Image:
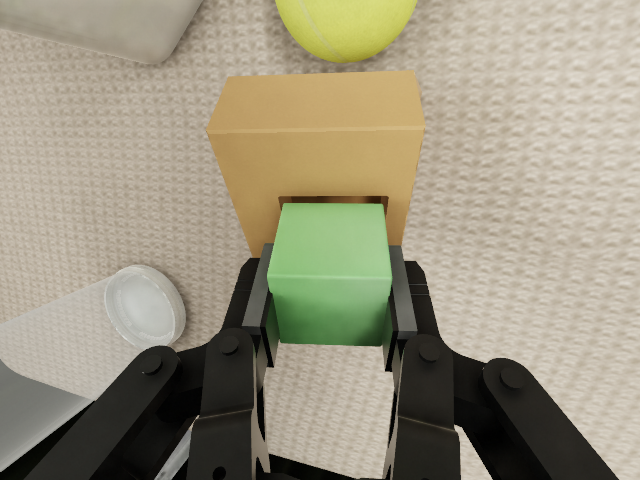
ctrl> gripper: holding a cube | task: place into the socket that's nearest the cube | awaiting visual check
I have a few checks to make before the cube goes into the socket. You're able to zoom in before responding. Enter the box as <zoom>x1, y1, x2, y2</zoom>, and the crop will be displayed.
<zoom>220, 110, 460, 350</zoom>
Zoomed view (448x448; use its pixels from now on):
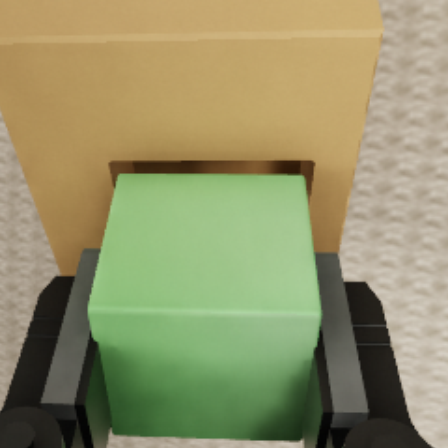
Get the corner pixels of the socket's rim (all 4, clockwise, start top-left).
(107, 161), (315, 160), (299, 279), (133, 278)
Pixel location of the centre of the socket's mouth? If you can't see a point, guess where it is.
(213, 226)
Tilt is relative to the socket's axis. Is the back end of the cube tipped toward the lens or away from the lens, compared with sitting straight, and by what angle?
Toward the lens, 10°
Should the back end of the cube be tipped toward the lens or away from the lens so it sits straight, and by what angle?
Away from the lens, 10°
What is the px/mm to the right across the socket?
4.5
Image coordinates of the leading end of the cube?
(211, 241)
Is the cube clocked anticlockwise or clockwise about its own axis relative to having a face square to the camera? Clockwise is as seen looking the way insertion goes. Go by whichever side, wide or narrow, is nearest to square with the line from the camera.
anticlockwise
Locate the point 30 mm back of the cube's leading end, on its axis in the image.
(206, 355)
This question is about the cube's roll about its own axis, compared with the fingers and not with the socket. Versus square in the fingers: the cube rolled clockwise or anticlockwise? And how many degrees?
anticlockwise, 1 degree
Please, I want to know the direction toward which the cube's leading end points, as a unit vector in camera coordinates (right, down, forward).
[0.06, -0.67, 0.74]
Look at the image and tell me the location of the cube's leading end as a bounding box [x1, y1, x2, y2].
[117, 171, 305, 301]
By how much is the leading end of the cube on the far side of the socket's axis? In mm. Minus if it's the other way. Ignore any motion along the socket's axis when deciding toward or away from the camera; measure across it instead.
-4.1
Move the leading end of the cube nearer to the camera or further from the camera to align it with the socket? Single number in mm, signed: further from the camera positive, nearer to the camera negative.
4.1
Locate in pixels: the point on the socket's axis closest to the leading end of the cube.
(212, 253)
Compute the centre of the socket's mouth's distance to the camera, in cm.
14.6 cm
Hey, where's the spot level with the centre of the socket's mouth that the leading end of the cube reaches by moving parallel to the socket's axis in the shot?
(212, 214)
